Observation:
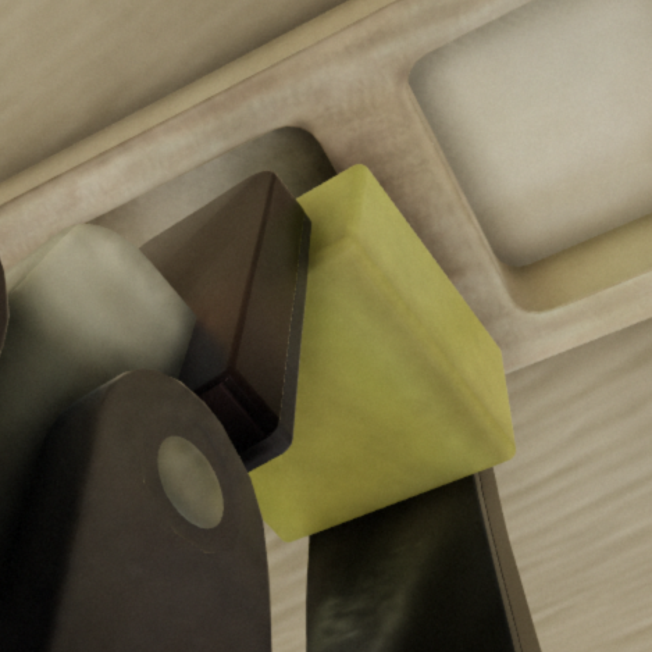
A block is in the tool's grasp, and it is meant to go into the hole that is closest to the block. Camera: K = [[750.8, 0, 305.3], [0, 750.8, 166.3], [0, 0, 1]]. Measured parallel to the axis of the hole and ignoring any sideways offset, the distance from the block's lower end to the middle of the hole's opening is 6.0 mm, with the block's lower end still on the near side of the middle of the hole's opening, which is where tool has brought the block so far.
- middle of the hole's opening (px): [247, 302]
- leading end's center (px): [330, 311]
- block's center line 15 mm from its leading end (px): [316, 398]
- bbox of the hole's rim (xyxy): [43, 114, 441, 453]
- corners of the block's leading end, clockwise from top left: [159, 274], [362, 156], [504, 350], [304, 437]
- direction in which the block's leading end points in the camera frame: [0.13, -0.44, 0.89]
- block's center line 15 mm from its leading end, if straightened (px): [329, 393]

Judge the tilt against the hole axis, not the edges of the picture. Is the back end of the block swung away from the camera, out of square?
Yes

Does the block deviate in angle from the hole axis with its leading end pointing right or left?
right

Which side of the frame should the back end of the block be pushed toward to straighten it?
Right

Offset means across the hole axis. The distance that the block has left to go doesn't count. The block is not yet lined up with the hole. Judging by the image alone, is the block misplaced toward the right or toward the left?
Toward the right

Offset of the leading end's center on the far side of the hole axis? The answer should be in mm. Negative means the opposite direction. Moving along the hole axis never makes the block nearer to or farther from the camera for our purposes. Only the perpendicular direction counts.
-3.9

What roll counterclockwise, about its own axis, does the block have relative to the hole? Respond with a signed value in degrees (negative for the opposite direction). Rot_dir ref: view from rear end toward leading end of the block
8

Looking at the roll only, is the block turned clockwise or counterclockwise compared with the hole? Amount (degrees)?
counterclockwise, 8 degrees
